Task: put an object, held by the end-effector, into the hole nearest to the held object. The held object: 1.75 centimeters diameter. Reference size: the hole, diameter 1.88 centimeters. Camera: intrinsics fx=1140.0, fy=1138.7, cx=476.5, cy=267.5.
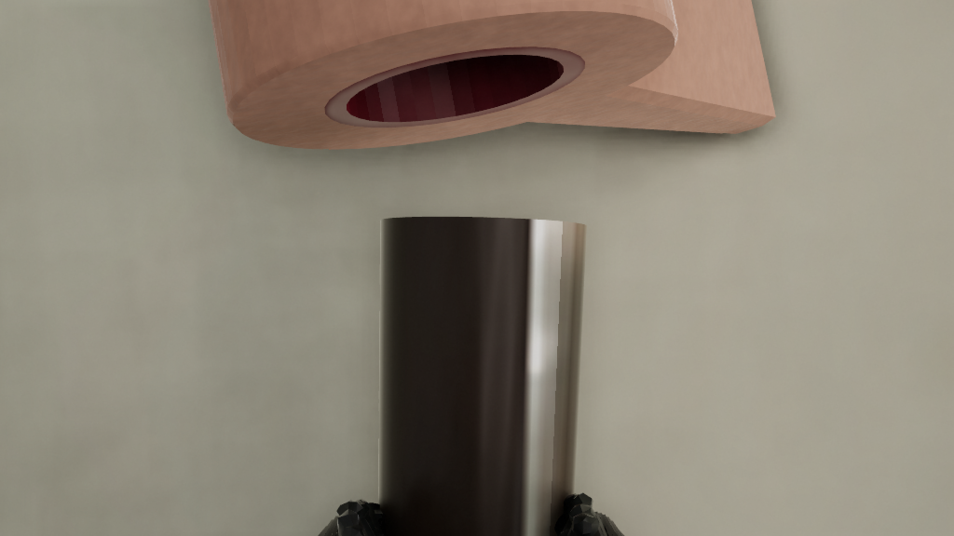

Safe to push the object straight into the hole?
No. Swing the object's tail end 12° to the right and 4° toward the viewer, pivoting on its leading end. Then guide it straight in.
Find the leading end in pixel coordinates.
(483, 223)
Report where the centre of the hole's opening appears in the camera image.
(455, 91)
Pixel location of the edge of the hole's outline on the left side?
(347, 111)
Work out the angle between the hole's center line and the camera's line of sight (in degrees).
76°
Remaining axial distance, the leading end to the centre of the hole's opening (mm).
11.6 mm
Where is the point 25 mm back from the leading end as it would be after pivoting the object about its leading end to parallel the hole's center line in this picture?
(537, 516)
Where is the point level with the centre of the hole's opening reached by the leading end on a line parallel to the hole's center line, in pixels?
(459, 91)
